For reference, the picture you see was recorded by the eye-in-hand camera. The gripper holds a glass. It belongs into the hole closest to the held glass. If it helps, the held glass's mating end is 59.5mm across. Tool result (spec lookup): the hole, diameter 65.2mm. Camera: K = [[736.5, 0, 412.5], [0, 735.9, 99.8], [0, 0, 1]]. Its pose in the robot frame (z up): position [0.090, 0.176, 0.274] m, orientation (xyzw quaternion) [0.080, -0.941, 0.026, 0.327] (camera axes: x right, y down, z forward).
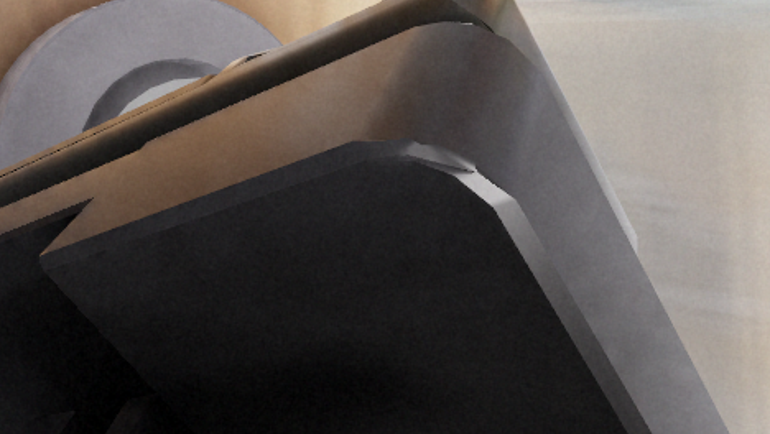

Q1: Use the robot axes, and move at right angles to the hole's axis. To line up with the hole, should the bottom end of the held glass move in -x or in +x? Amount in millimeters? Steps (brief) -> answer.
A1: Move down in the image ≈ -5.4 mm, along [0.06, 1.00, 0.00]
Move away from the camera ≈ 3.4 mm, along [-1.00, 0.06, 0.00]
x: -5.4 × 0.06 + 3.4 × -1.0 = -3.7 mm
Answer: 3.7 mm -x

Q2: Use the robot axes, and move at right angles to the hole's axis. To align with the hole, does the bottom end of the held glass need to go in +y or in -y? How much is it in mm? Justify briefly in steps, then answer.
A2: Move down in the image ≈ -5.4 mm, along [0.06, 1.00, 0.00]
Move away from the camera ≈ 3.4 mm, along [-1.00, 0.06, 0.00]
y: -5.4 × 1.0 + 3.4 × 0.06 = -5.2 mm
Answer: 5.2 mm -y

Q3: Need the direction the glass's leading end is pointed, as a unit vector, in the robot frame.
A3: [-0.01, 0.02, -1.00]

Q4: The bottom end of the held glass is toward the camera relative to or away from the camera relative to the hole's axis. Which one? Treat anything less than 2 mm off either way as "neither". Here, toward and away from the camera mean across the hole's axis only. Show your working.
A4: Leading end at (196, 174), hole at (181, 154)
Gap along the axis ≈ 24.4 mm
Pushed straight in, it lands at (168, 168)
Its miss has a component of 9.9 px toward the camera
Scale that way ≈ 2.89 px/mm
Offset = 9.9 / 2.89 = 3.4 mm
Answer: Toward

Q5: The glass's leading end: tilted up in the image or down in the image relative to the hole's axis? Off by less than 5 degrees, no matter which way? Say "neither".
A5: neither

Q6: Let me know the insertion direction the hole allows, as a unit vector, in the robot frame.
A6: [0.00, 0.00, -1.00]

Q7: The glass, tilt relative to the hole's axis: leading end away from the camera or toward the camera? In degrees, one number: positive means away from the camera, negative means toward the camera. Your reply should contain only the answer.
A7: +1

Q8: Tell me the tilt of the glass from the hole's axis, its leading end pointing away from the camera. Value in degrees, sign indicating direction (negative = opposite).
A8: +1
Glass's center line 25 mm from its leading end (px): (230, 179)
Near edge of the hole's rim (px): (81, 135)
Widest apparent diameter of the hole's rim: 197 px
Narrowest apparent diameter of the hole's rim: 187 px
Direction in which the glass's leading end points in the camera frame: [-0.62, 0.02, 0.79]
